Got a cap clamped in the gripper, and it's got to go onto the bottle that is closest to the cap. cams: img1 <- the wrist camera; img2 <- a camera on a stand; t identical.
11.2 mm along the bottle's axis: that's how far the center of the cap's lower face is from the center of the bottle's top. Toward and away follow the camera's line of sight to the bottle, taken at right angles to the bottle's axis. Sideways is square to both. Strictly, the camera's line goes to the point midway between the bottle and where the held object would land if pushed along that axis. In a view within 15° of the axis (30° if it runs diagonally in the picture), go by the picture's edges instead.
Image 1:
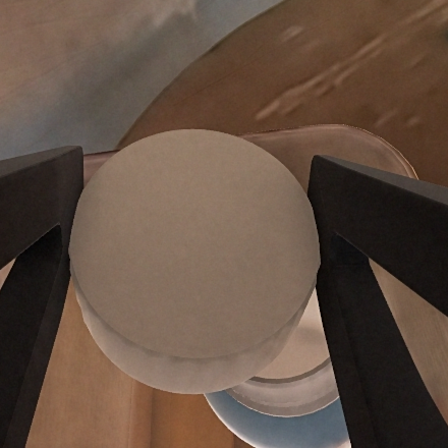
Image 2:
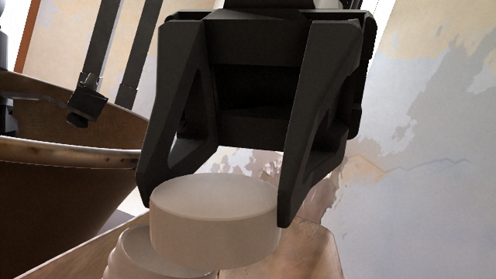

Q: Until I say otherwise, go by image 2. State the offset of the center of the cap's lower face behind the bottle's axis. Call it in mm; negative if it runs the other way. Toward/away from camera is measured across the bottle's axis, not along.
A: -4
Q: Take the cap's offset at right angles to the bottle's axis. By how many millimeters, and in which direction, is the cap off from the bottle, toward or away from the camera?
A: 4 mm toward the camera
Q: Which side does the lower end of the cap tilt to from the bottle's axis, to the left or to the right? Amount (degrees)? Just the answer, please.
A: Right, 16°
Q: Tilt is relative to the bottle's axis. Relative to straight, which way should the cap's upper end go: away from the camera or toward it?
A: Its upper end should go away from the camera.
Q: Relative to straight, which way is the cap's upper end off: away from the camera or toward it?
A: Its upper end is off toward the camera.
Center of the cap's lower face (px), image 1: (192, 262)
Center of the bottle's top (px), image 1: (269, 281)
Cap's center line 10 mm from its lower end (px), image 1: (195, 233)
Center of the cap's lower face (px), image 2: (216, 231)
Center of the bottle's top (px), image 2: (172, 246)
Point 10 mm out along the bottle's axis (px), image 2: (181, 219)
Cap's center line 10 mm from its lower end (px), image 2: (217, 202)
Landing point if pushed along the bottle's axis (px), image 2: (205, 263)
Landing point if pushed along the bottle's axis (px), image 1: (205, 282)
